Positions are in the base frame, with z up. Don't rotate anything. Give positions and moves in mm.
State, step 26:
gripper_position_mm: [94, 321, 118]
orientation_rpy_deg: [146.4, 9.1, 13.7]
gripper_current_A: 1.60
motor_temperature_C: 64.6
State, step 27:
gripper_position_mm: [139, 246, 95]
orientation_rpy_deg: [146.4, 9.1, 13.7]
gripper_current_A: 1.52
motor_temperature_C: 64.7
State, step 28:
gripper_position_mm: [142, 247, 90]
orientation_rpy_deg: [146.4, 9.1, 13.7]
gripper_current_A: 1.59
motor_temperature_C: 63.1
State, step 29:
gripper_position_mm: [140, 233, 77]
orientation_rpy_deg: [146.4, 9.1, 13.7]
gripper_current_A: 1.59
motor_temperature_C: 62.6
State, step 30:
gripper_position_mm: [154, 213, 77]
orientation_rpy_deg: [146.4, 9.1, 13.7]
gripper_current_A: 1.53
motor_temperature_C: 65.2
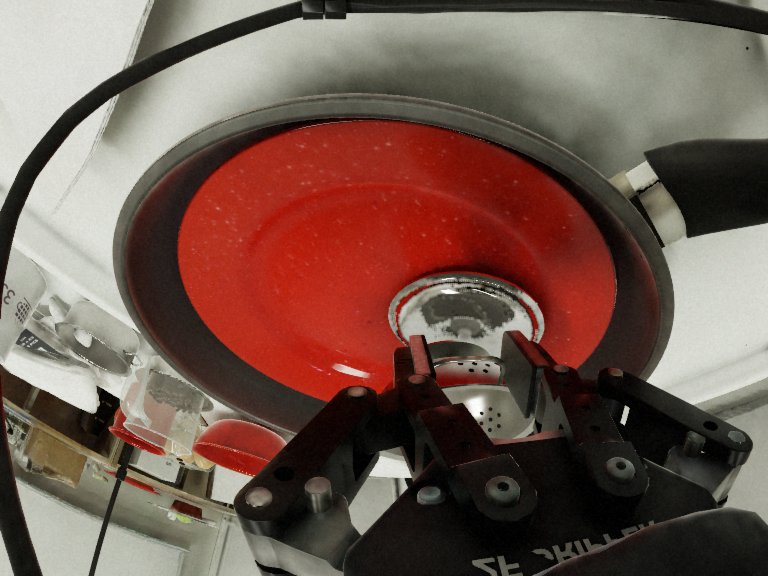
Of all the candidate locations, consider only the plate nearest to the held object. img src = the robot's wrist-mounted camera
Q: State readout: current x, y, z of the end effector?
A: [154, 213, 77]
